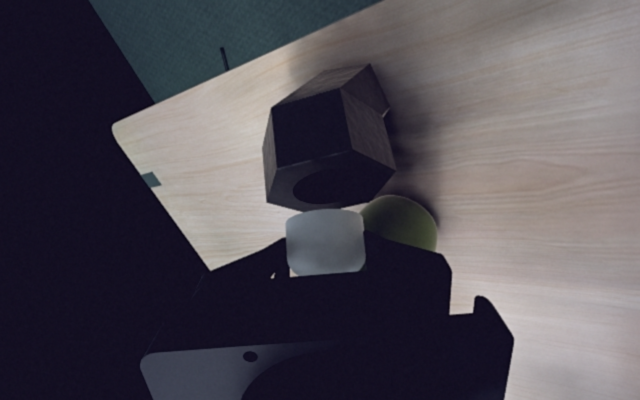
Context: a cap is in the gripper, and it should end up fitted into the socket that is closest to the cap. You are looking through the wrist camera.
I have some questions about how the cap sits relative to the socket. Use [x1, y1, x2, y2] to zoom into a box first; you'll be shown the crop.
[220, 90, 410, 280]
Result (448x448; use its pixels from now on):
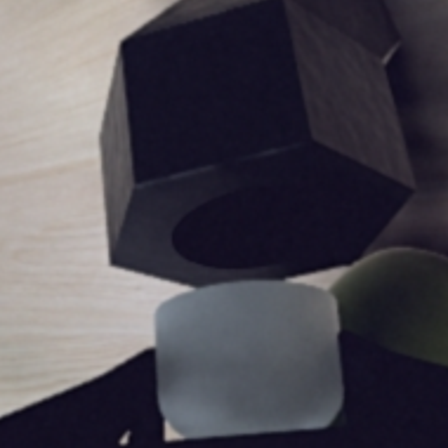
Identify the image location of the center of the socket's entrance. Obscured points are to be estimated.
(258, 231)
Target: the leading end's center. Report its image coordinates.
(245, 310)
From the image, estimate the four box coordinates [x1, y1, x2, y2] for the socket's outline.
[171, 186, 344, 268]
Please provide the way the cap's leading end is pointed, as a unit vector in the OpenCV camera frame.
[-0.06, -0.93, 0.36]
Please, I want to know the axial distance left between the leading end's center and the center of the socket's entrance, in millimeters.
24.2
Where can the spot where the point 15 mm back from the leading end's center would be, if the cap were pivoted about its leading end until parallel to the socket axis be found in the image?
(254, 370)
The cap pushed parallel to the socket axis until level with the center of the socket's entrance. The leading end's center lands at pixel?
(231, 221)
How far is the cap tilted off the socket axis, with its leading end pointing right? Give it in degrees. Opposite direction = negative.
5
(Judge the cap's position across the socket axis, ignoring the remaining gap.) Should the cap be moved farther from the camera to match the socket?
Yes
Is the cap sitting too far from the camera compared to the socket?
No
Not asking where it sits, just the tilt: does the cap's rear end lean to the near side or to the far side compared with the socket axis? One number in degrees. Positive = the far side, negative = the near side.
4
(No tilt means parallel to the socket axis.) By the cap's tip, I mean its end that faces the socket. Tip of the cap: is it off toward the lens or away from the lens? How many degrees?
Toward the lens, 4°
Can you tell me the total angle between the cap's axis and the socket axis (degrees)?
6
